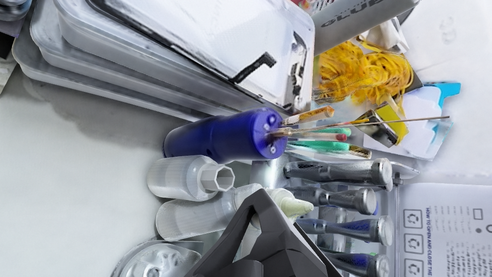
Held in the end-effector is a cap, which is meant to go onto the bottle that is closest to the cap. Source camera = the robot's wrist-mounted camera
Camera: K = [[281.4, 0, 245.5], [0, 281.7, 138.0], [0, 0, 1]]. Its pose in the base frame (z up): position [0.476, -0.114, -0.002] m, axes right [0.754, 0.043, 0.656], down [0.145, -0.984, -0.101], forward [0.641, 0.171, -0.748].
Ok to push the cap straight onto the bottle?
Not yet. Swing the cap's rear end 9° toward the bottom of the picture, pivoting on its leading end. Shift the cap 19 mm toward the top of the picture and 6 mm nearer to the camera. Then guide it straight on.
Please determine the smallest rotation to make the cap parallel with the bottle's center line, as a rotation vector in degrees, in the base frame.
[9, 1, 0]
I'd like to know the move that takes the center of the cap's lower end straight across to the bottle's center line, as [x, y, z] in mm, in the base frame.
[-5.2, 19.1, 0.0]
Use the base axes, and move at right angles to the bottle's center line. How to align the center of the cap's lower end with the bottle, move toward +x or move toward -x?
-x
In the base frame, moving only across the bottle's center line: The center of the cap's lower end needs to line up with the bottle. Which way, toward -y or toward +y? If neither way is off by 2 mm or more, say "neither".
+y
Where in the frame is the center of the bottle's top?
[224, 178]
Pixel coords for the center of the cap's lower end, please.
[259, 210]
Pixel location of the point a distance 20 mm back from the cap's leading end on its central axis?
[283, 207]
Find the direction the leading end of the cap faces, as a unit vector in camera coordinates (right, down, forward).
[-0.64, 0.25, 0.72]
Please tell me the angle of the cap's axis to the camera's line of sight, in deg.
43°
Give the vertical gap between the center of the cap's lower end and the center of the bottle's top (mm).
31 mm
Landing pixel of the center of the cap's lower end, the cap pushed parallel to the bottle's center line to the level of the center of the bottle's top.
[229, 206]
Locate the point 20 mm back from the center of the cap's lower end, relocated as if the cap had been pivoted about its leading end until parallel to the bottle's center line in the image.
[284, 213]
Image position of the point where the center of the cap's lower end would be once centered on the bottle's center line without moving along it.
[254, 178]
